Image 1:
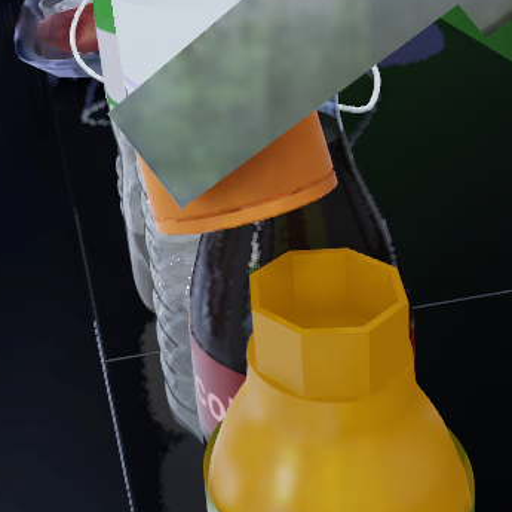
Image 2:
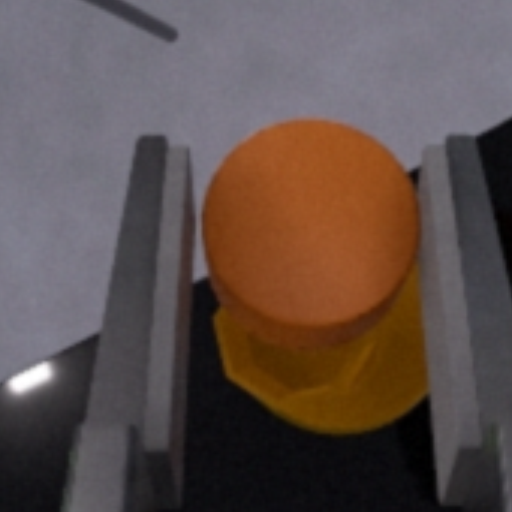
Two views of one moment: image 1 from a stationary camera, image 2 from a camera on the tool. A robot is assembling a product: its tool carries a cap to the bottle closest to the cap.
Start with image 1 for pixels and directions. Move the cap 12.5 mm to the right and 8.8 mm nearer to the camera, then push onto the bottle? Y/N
No. Swing the cap's rear end 12 deg to the right and 19 deg nearer to the camera, pivoting on its leading end. Then make that move, and slide it straight on.
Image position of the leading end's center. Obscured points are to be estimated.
(246, 208)
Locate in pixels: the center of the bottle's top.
(325, 288)
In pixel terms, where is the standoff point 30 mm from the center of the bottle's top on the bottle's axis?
(317, 127)
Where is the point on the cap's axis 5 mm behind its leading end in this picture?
(238, 180)
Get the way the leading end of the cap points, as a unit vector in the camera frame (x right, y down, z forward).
[0.28, 0.96, 0.04]
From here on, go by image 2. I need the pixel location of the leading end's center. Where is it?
(307, 250)
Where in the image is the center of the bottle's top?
(287, 332)
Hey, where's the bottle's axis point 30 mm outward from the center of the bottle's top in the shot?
(234, 347)
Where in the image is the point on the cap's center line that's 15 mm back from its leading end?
(311, 224)
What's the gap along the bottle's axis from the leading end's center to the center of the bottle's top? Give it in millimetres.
11.3 mm
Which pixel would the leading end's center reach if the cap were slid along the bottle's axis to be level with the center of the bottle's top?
(323, 250)
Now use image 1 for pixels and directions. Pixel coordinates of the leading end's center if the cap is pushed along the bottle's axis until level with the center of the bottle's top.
(250, 262)
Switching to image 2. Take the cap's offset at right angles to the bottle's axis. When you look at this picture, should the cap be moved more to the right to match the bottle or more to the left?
left
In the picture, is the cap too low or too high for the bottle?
It's too high in the picture.
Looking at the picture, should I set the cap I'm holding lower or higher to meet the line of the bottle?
lower
